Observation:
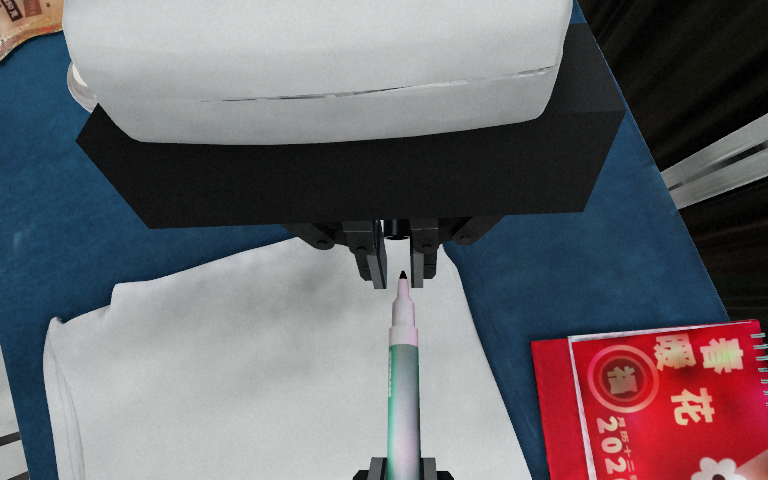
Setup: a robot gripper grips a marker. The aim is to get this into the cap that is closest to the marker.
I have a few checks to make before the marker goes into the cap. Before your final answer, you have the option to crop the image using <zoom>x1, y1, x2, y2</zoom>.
<zoom>370, 220, 490, 340</zoom>
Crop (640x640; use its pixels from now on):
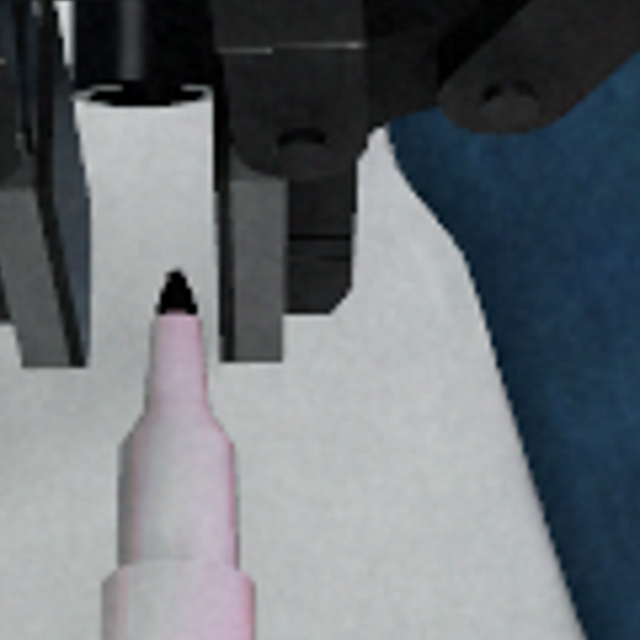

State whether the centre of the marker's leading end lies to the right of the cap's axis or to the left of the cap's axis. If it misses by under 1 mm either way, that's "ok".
right

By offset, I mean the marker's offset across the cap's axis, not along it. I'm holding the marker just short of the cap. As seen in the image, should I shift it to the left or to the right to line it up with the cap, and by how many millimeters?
To the left, 2.7 mm

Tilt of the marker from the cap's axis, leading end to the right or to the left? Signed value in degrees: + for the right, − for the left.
1.1

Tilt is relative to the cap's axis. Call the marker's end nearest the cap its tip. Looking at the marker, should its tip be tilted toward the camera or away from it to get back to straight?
toward

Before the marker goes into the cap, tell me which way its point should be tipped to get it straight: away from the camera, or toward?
Toward

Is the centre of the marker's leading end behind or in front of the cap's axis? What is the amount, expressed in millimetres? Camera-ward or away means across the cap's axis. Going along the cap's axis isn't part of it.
Hard to tell from this view: probably between 10.0 mm in front and 4.0 mm behind. A closer look or another angle would help.

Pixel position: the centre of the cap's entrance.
[146, 96]

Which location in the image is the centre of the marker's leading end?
[176, 272]

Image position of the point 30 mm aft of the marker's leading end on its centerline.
[177, 546]

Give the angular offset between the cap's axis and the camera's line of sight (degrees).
80.4 degrees

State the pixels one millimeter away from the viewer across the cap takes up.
1.6

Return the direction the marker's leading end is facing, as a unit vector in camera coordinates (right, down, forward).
[0.02, -0.84, 0.54]

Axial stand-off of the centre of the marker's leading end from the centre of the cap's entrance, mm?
19.0 mm

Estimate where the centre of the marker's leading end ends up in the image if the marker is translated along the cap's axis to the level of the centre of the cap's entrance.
[172, 91]

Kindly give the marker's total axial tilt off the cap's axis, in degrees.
23.4 degrees
